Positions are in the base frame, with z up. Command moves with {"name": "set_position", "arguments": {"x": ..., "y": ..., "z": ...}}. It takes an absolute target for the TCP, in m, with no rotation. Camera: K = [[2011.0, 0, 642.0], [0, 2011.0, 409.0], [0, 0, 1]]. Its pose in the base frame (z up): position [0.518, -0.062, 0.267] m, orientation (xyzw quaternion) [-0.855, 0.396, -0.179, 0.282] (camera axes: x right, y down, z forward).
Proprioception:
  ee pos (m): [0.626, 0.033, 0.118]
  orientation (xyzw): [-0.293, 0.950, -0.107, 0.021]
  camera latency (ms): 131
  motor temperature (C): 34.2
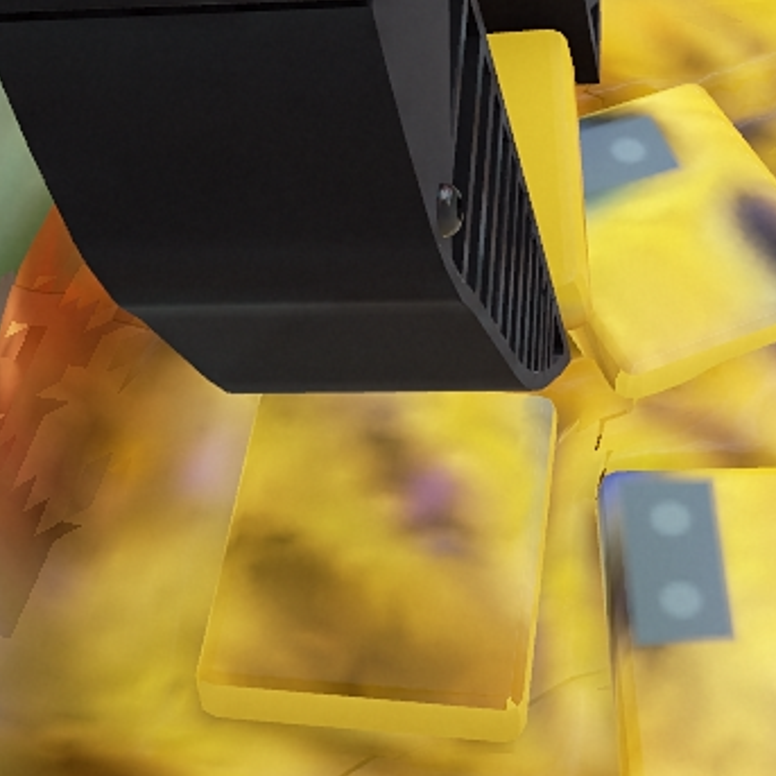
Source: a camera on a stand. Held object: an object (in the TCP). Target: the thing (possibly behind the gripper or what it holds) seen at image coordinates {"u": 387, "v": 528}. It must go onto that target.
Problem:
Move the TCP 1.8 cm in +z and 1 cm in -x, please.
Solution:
{"name": "set_position", "arguments": {"x": 0.616, "y": 0.033, "z": 0.136}}

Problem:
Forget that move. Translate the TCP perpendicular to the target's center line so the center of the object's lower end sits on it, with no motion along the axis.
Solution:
{"name": "set_position", "arguments": {"x": 0.604, "y": 0.019, "z": 0.118}}
